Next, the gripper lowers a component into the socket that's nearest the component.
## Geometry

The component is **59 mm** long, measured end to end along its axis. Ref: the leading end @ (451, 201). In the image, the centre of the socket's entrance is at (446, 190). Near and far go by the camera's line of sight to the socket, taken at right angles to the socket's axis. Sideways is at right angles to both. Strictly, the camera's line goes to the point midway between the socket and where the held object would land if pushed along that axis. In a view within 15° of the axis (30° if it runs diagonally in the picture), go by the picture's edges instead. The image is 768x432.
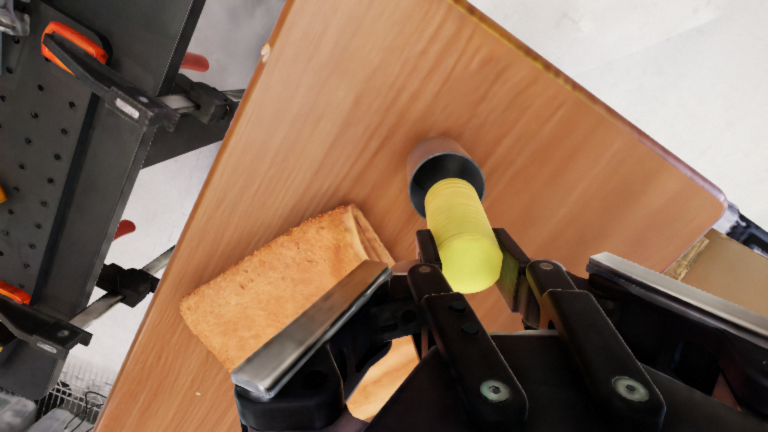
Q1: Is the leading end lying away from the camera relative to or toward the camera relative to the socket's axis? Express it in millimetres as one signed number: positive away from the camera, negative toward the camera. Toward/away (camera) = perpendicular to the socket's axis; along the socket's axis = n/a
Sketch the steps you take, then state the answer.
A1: Leading end at (451, 201), socket at (446, 190)
Gap along the axis ≈ 4.8 mm
Pushed straight in, it lands at (449, 199)
Its miss has a component of 9.7 px away from the camera
Scale that way ≈ 1.65 px/mm
Offset = 9.7 / 1.65 = 5.9 mm
Answer: 5.9
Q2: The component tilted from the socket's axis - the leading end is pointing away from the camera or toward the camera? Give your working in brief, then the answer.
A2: If it were straight, the component would be seen about 20° from end-on
It's seen about 28° from end-on
Its tail end leans 28 - 20 = 8° away from the camera, so its leading end points toward the camera
Answer: Toward
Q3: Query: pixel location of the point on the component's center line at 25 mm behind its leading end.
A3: (457, 224)
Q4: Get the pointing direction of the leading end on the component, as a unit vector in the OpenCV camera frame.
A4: [0.04, -0.49, 0.87]
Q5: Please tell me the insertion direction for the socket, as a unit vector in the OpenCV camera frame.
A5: [0.04, -0.36, 0.93]
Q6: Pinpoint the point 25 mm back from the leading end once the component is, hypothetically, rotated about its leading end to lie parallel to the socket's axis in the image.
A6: (457, 218)
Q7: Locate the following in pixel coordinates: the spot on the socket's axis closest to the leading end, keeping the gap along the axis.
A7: (447, 192)
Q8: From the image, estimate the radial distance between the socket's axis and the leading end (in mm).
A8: 5.9 mm
